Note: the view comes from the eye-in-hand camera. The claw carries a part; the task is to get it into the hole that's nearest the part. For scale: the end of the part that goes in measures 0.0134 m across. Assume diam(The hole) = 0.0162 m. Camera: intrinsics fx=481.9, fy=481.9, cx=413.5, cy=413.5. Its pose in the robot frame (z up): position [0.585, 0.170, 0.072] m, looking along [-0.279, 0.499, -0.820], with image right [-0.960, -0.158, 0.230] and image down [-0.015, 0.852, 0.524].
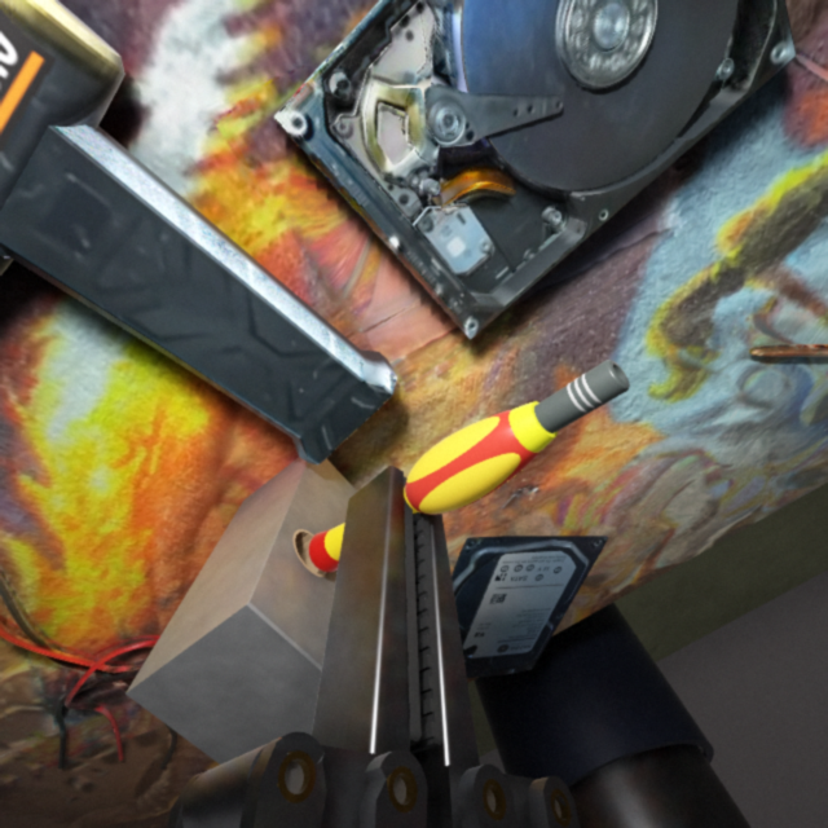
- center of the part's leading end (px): [324, 553]
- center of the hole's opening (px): [312, 552]
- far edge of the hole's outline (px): [321, 545]
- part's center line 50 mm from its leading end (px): [422, 494]
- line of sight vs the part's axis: 36.5°
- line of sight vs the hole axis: 61.9°
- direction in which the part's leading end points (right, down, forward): [-0.64, 0.49, 0.59]
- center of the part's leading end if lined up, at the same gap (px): [322, 545]
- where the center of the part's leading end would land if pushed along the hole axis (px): [313, 560]
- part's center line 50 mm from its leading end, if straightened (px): [443, 465]
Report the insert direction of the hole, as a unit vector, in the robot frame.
[0.70, 0.72, 0.00]
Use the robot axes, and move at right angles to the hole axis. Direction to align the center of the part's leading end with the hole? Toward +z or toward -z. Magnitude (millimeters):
-z, 3.5 mm
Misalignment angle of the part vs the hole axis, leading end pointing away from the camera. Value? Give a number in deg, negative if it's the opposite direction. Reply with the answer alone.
26.5
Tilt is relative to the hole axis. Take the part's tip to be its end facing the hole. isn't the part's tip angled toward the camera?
no
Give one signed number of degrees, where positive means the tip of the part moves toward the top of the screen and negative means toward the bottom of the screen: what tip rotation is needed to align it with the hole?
-3.1
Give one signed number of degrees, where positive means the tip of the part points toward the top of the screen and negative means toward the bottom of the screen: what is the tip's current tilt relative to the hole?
3.1
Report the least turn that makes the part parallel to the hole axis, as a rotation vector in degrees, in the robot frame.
[16, -16, -15]
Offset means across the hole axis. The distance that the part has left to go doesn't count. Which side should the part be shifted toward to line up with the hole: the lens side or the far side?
the far side
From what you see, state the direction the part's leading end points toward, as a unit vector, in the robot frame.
[0.45, 0.81, -0.37]
